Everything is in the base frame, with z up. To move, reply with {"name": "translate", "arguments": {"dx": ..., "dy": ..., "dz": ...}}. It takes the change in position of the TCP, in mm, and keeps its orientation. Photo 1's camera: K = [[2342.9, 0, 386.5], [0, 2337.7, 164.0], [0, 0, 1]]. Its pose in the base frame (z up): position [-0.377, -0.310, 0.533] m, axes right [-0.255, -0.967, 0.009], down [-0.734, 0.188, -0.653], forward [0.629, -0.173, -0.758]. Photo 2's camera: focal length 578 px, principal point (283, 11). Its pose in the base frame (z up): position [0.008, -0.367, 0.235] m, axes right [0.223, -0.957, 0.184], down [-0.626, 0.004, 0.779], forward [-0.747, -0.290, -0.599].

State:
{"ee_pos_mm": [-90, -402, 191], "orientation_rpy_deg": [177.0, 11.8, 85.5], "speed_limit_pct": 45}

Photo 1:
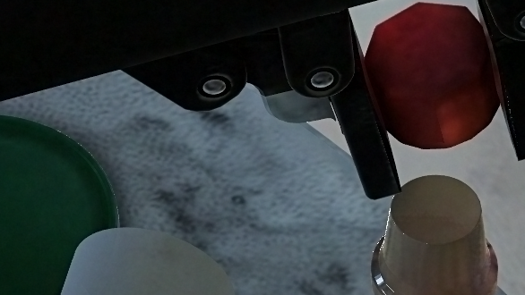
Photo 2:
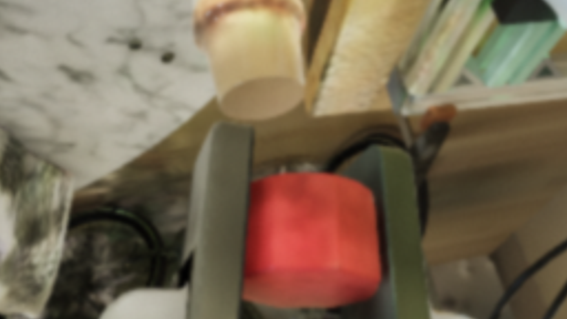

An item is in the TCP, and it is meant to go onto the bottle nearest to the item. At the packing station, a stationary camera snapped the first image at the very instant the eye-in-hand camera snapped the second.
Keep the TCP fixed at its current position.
{"name": "translate", "arguments": {"dx": 0, "dy": 0, "dz": 0}}
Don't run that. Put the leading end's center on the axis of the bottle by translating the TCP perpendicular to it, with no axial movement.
{"name": "translate", "arguments": {"dx": -7, "dy": 2, "dz": 0}}
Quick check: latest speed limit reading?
45%
